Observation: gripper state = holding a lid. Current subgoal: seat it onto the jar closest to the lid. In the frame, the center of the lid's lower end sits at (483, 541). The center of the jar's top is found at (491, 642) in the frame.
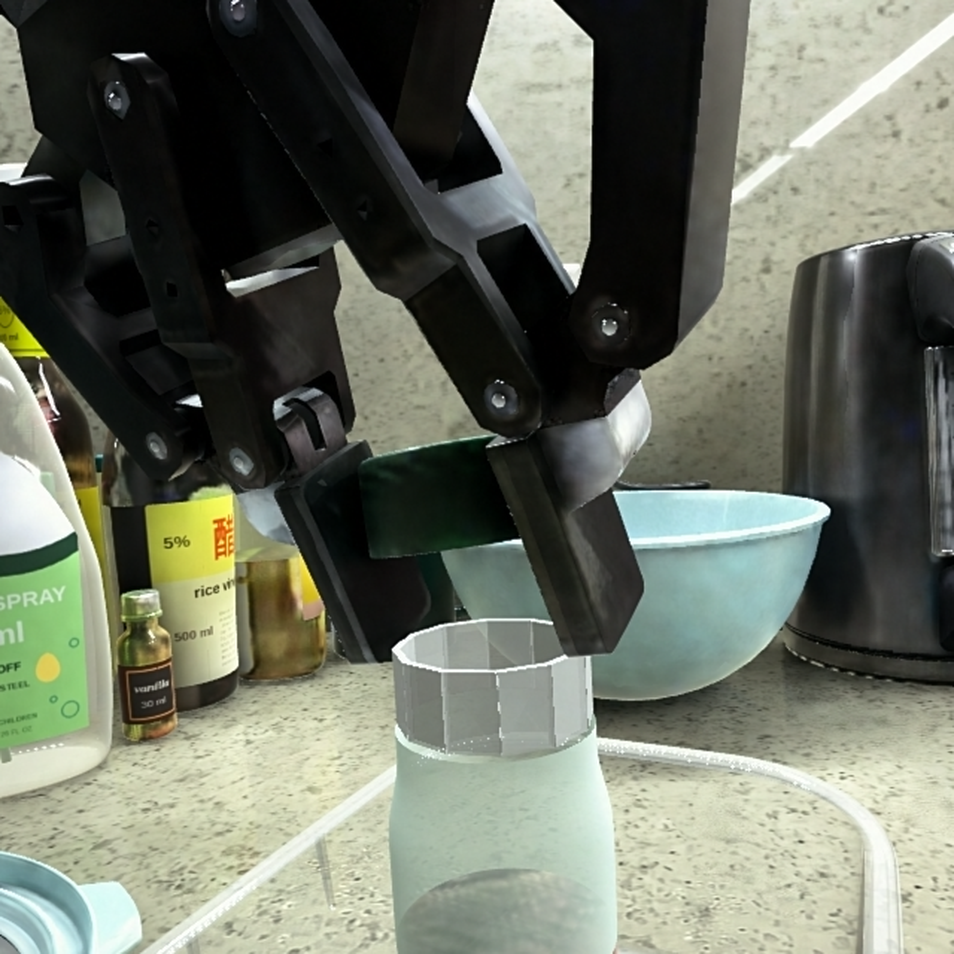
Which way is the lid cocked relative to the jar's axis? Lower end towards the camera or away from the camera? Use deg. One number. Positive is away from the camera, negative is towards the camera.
-6.1
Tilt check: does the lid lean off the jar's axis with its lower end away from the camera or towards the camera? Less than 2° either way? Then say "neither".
towards
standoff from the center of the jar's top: 18.8 mm
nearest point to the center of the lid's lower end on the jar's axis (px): (485, 541)
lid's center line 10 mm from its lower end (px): (474, 487)
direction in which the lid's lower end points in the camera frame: [0.16, 0.99, -0.03]
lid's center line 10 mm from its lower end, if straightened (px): (480, 486)
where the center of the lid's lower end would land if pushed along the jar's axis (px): (489, 642)
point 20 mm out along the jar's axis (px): (484, 534)
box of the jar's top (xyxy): [393, 618, 588, 672]
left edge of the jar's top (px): (393, 648)
